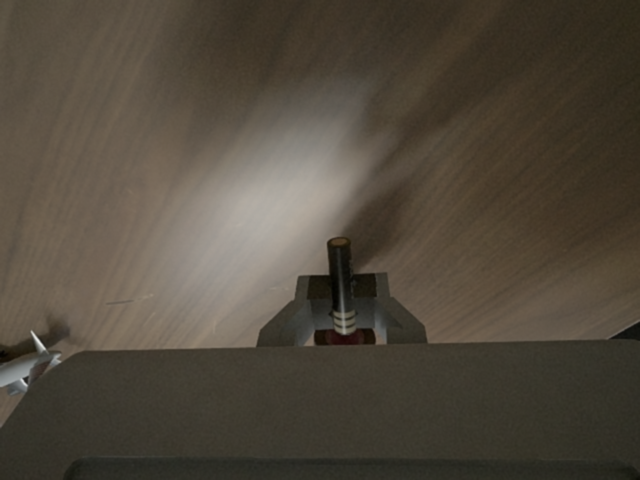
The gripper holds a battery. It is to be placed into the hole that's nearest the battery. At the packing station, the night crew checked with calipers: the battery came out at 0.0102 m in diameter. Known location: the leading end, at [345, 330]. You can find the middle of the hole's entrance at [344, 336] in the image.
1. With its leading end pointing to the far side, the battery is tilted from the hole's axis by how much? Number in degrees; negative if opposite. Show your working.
Leading end at [345, 330]
30 mm back along its center line: [341, 272]
If it were straight, that would be at [349, 279]
The difference has a component of 7.5 px to the far side
At about 1.52 px/mm, that's 7.5 / 1.52 = 4.9 mm
Its tail end leans asin(4.9 / 30) = 9° that way, so its leading end points to the near side
So: -9
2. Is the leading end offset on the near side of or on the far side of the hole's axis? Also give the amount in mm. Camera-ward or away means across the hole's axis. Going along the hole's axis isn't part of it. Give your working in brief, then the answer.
Leading end at [345, 330], hole at [344, 336]
Gap along the axis ≈ 7.9 mm
Pushed straight in, it lands at [345, 342]
Its miss has a component of 5.7 px to the near side
Scale that way ≈ 1.62 px/mm
Offset = 5.7 / 1.62 = 3.5 mm
So: Near side, 3.5 mm
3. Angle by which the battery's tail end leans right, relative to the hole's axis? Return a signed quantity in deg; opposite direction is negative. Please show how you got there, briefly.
Leading end at [345, 330]
30 mm back along its center line: [341, 272]
If it were straight, that would be at [349, 279]
The difference has a component of 8.5 px left
At about 2.39 px/mm, that's 8.5 / 2.39 = 3.6 mm
Its tail end leans asin(3.6 / 30) = 7° that way, so its leading end points right
So: -7
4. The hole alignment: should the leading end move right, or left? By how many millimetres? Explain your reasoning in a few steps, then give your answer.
Leading end at [345, 330], hole at [344, 336]
Gap along the axis ≈ 7.9 mm
Pushed straight in, it lands at [345, 342]
Its miss has a component of 0.7 px right
Scale that way ≈ 2.14 px/mm
Offset = 0.7 / 2.14 = 0.3 mm
So: Left, 0.3 mm
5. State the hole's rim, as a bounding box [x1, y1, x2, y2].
[329, 324, 360, 348]
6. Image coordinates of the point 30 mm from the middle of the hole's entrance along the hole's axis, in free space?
[347, 288]
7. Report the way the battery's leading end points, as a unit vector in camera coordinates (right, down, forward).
[0.09, 0.90, 0.42]
